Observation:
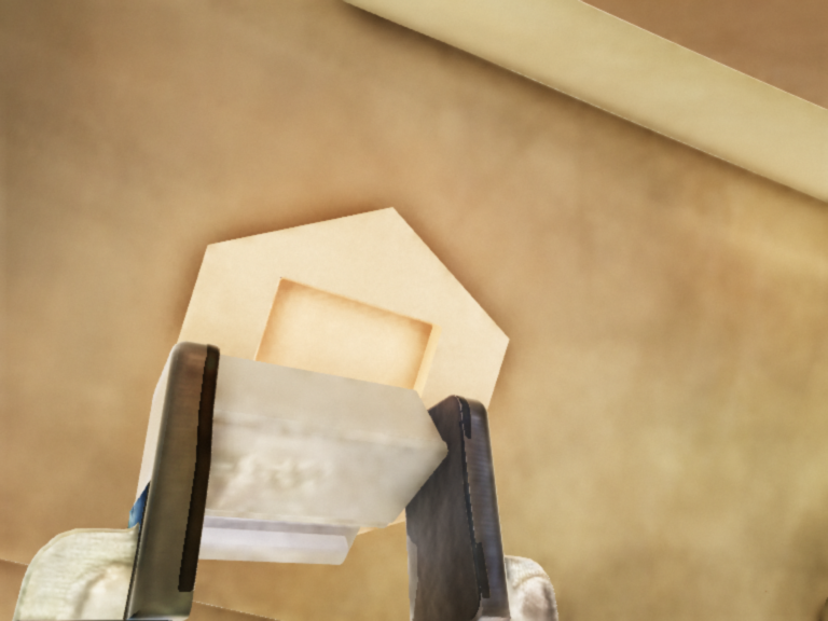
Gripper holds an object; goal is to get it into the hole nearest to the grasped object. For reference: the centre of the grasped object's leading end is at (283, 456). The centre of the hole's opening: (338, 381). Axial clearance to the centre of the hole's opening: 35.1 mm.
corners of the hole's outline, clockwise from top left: (279, 275), (443, 326), (394, 482), (228, 439)
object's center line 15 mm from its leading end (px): (294, 511)
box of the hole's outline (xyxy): [228, 275, 443, 482]
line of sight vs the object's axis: 42°
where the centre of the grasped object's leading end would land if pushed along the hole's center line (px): (287, 418)
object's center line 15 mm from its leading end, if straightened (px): (281, 480)
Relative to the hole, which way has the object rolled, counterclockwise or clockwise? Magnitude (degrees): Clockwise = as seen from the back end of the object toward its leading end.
0°
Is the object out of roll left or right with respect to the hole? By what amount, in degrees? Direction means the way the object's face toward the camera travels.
0°
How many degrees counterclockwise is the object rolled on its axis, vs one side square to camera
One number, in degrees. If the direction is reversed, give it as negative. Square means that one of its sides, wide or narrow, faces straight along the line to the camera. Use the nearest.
-26
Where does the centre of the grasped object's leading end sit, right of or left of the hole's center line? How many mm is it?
left, 13.1 mm
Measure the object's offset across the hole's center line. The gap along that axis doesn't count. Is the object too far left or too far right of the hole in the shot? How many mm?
Left, 13.1 mm
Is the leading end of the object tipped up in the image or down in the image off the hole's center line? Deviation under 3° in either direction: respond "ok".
up
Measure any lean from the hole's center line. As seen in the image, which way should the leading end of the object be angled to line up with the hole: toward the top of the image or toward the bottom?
bottom
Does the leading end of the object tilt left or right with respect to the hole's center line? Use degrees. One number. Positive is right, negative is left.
-8
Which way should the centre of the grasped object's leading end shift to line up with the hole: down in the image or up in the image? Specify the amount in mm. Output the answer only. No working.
up, 9.0 mm
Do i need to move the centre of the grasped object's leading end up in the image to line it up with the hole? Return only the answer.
yes
